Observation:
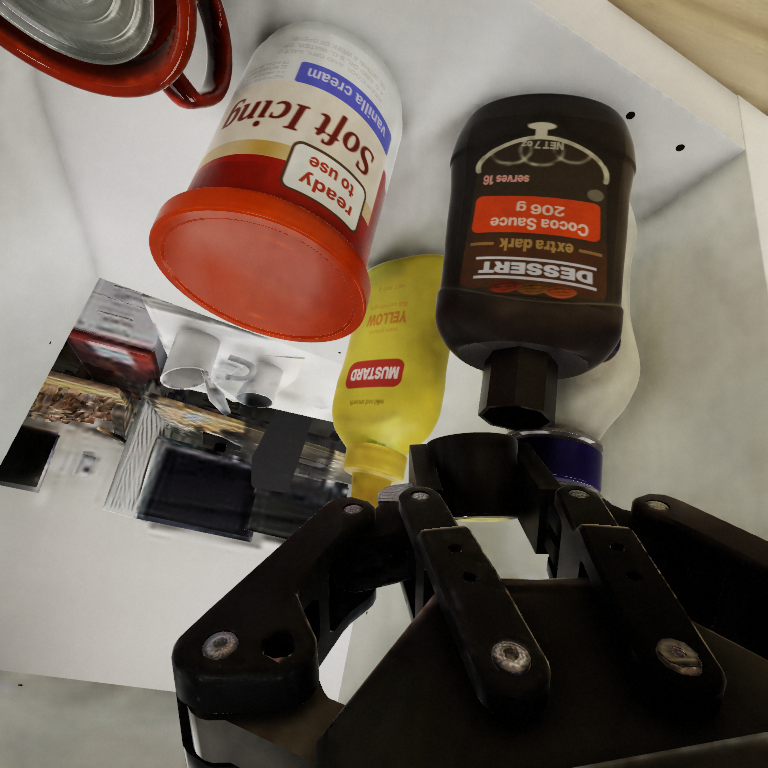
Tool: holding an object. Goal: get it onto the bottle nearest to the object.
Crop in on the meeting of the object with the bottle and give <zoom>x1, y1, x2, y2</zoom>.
<zoom>320, 330, 600, 610</zoom>
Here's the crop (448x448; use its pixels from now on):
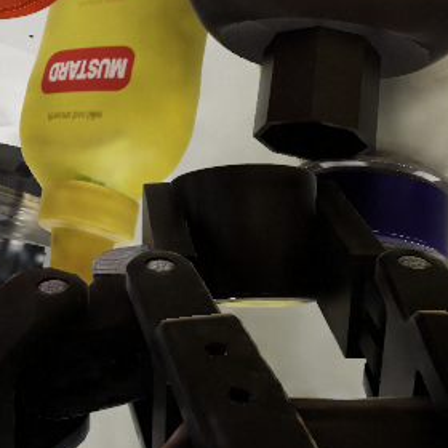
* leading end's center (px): [241, 181]
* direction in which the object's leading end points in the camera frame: [-0.01, -0.94, 0.35]
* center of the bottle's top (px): [312, 141]
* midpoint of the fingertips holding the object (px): [235, 222]
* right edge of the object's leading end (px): [315, 177]
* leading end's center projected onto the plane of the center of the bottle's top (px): [247, 135]
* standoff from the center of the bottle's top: 11.0 mm
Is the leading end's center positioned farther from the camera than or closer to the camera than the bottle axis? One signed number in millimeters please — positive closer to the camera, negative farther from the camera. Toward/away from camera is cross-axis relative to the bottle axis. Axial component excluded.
-1.0
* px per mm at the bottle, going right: 4.7
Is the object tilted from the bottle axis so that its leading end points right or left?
left
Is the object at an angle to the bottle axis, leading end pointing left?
yes
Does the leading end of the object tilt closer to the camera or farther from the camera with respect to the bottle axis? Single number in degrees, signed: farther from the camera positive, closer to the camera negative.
-4
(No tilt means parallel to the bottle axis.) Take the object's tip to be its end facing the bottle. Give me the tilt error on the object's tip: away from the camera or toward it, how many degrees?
Toward the camera, 4°
